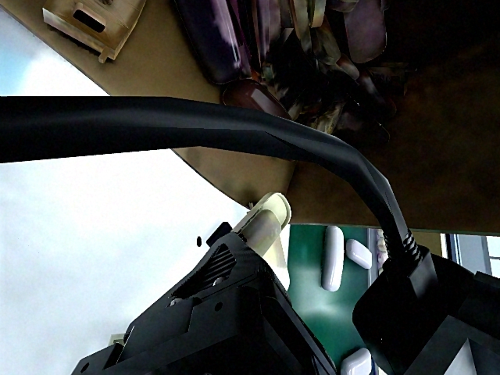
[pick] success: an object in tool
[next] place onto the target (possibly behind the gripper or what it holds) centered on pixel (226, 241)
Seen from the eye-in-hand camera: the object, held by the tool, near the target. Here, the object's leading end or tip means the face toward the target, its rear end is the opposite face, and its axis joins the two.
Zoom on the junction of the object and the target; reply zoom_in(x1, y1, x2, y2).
zoom_in(140, 155, 360, 375)
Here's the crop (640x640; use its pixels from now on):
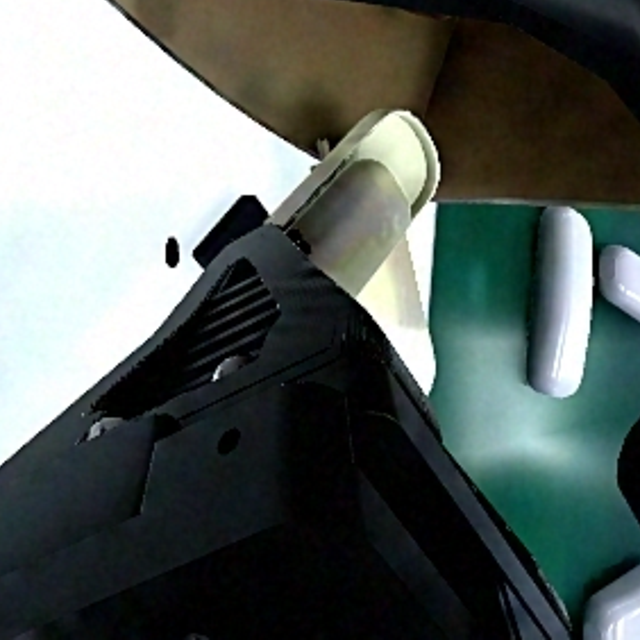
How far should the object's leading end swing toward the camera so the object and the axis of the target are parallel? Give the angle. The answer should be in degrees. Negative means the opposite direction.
+5
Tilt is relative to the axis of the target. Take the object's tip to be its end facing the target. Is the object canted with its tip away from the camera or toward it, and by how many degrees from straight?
Tip away from the camera, 5°
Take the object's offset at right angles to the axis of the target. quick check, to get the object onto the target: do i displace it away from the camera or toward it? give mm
away from the camera, 5 mm
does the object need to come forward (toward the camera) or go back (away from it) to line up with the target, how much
back, 5 mm
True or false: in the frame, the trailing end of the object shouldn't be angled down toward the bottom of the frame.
True
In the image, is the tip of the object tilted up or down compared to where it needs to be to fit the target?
up
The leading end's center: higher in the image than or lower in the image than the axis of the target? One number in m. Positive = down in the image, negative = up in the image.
-0.001
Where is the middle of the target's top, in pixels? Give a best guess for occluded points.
(251, 252)
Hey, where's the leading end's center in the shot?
(303, 257)
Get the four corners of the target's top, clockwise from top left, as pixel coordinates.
(256, 192), (296, 248), (247, 313), (200, 256)
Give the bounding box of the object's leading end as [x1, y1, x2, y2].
[119, 111, 421, 433]
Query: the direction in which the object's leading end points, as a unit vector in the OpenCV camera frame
[-0.61, 0.03, 0.80]
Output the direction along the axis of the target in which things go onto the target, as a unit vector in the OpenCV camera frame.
[-0.68, 0.10, 0.72]
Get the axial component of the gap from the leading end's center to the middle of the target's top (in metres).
0.030
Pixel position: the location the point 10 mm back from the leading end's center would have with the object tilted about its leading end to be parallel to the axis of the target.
(328, 261)
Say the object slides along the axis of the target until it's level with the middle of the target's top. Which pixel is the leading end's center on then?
(239, 248)
